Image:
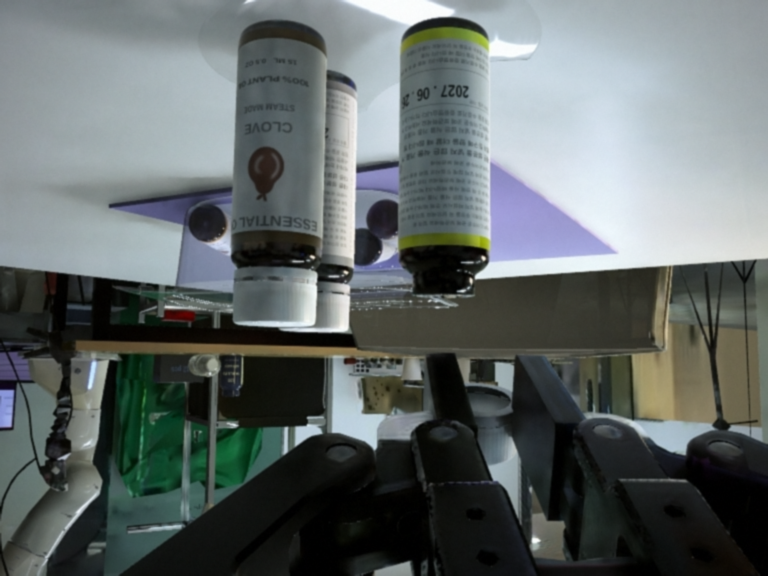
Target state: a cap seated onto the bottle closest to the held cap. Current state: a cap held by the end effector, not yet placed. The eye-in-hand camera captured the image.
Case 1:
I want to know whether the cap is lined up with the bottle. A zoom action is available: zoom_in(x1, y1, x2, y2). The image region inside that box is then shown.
zoom_in(380, 250, 590, 460)
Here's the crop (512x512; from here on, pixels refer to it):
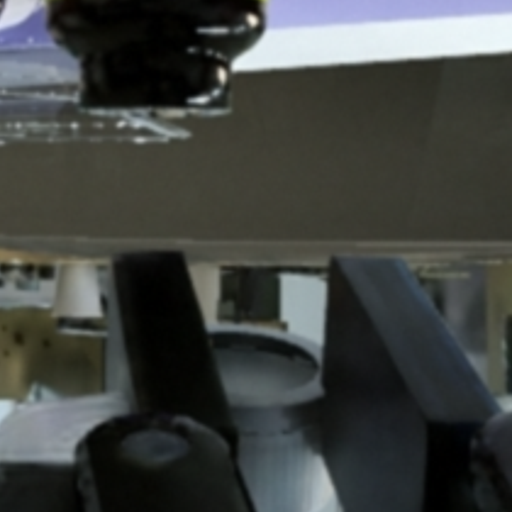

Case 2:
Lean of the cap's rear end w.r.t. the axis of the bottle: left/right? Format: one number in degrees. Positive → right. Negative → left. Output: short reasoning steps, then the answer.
Leading end at x=239, y=361
10 mm back along its center line: x=235, y=449
If it were straight, that would be at x=239, y=458
The difference has a component of 3.8 px left
At about 9.61 px/mm, that's 3.8 / 9.61 = 0.4 mm
Its rear end leans asin(0.4 / 10) = 2° that way, so its leading end points right
Answer: -2

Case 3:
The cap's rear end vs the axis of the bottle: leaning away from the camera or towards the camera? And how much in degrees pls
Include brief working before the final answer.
If it were straight, the cap would be seen about 93° from end-on
It's seen about 113° from end-on
Its rear end leans 113 - 93 = 20° away from the camera, so its leading end points towards the camera
Answer: Away, 20°

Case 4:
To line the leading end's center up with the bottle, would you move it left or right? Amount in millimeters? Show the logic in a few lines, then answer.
Leading end at x=239, y=361, bottle at x=155, y=110
Gap along the axis ≈ 26.1 mm
Pushed straight on, it lands at x=239, y=113
Its miss has a component of 84.2 px right
Scale that way ≈ 9.51 px/mm
Offset = 84.2 / 9.51 = 8.9 mm
Answer: Left, 8.9 mm
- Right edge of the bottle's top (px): x=232, y=110
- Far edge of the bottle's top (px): x=157, y=117
